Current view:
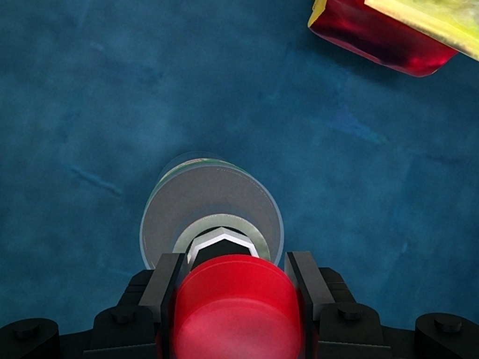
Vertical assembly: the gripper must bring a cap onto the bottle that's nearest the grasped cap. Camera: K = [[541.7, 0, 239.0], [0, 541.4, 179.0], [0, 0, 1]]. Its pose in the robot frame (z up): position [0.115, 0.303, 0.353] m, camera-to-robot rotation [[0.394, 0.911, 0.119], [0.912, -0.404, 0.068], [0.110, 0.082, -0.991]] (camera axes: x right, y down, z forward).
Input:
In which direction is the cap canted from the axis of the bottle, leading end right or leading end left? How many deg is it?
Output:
11° right
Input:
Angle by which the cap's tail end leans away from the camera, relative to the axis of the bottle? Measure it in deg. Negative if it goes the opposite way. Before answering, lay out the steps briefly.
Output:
Leading end at [236, 305]
10 mm back along its center line: [237, 332]
If it were straight, that would be at [241, 318]
The difference has a component of 12.2 px farther from the camera
At about 4.1 px/mm, that's 12.2 / 4.1 = 3.0 mm
Its tail end leans asin(3.0 / 10) = 17° that way, so its leading end points closer to the camera
=> 17
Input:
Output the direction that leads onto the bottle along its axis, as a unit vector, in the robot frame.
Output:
[0.00, 0.00, -1.00]
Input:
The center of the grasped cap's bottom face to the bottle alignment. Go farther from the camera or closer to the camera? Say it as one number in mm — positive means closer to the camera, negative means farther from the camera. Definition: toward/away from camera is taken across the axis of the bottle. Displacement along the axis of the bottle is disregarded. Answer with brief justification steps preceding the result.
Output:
Leading end at [236, 305], bottle at [224, 274]
Gap along the axis ≈ 30.5 mm
Pushed straight on, it lands at [226, 274]
Its miss has a component of 0.9 px farther from the camera
Scale that way ≈ 3.16 px/mm
Offset = 0.9 / 3.16 = 0.3 mm
=> 0.3
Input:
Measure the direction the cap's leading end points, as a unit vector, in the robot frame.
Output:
[-0.28, 0.22, -0.94]
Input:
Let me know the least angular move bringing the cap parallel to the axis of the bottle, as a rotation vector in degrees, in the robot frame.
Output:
[-13, -16, 0]
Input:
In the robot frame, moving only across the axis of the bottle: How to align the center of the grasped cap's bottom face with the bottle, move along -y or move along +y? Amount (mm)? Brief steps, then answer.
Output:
Move right ≈ -0.4 mm, along [0.10, 1.00, 0.00]
Move farther from the camera ≈ -0.3 mm, along [1.00, -0.10, 0.00]
y: -0.4 × 1.0 + -0.3 × -0.1 = -0.4 mm
=> 0.4 mm -y
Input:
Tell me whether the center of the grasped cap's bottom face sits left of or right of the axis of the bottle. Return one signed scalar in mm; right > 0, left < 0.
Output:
0.4
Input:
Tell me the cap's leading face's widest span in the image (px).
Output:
121
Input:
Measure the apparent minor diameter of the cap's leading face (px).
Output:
98
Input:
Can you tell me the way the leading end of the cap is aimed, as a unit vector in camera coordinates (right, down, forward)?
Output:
[-0.01, -0.42, 0.91]
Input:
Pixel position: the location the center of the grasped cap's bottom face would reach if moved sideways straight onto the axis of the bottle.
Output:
[234, 304]
